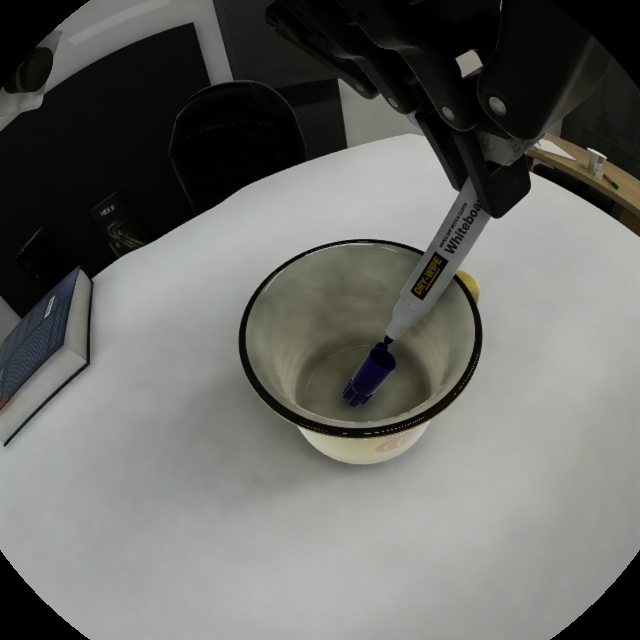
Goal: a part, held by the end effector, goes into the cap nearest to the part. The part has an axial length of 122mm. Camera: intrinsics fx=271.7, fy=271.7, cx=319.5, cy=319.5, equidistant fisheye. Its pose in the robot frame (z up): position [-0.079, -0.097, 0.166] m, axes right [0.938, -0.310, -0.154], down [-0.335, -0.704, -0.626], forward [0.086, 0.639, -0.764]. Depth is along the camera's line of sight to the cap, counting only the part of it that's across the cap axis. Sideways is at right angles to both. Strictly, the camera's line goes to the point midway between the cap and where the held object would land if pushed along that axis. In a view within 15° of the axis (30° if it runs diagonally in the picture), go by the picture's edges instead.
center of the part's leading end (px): [384, 344]
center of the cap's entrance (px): [383, 358]
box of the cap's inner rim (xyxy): [371, 349, 394, 369]
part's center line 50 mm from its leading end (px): [440, 261]
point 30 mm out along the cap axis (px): [413, 316]
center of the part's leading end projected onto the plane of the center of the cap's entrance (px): [377, 354]
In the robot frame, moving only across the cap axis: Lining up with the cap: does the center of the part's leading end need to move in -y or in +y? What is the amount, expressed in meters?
-y, 0.0028 m
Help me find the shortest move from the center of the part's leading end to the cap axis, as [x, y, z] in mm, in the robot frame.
[2.0, -2.8, -1.1]
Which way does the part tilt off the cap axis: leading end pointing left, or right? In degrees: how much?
0 degrees
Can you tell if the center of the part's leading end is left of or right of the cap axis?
left
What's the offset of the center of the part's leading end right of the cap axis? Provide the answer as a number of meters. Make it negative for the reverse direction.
-0.0036
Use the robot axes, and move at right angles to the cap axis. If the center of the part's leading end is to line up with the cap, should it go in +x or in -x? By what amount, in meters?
+x, 0.0020 m
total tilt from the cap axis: 0 degrees
